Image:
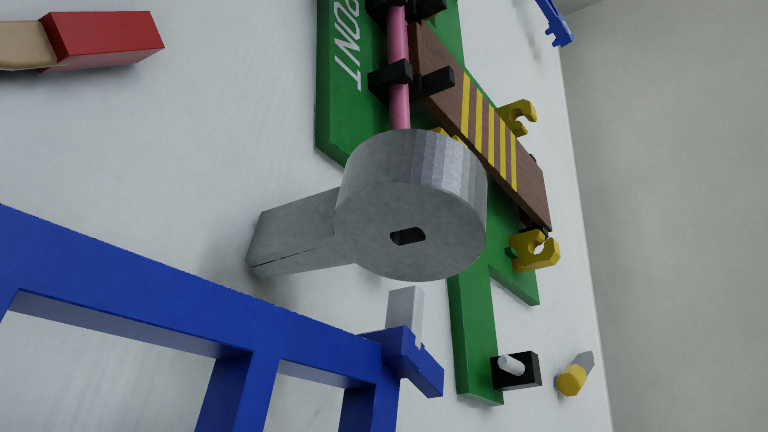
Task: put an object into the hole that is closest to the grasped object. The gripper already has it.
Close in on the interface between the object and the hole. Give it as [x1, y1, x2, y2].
[270, 170, 500, 400]
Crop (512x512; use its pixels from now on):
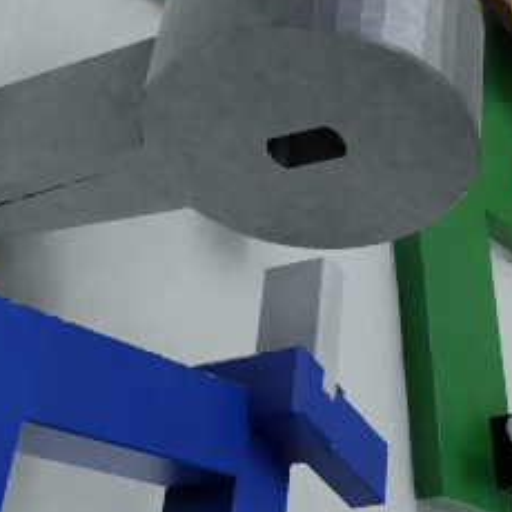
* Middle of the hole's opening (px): [306, 147]
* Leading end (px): [304, 273]
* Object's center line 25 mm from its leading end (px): [287, 448]
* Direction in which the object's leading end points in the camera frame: [0.11, -0.76, 0.64]
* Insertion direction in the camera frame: [0.13, -0.73, 0.67]
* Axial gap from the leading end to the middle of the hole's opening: 20.1 mm

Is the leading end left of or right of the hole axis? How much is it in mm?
Right, 2.0 mm

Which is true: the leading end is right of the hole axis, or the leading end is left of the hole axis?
Right

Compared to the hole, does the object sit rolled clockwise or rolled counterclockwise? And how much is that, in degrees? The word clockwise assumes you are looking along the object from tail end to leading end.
Counterclockwise, 2°

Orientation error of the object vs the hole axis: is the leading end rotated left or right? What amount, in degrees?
Left, 1°

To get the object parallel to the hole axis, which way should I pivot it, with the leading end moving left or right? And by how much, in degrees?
Right, 1°

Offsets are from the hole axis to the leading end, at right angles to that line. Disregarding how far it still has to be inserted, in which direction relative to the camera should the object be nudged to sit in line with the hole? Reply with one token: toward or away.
toward

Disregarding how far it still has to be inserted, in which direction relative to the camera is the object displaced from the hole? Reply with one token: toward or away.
away
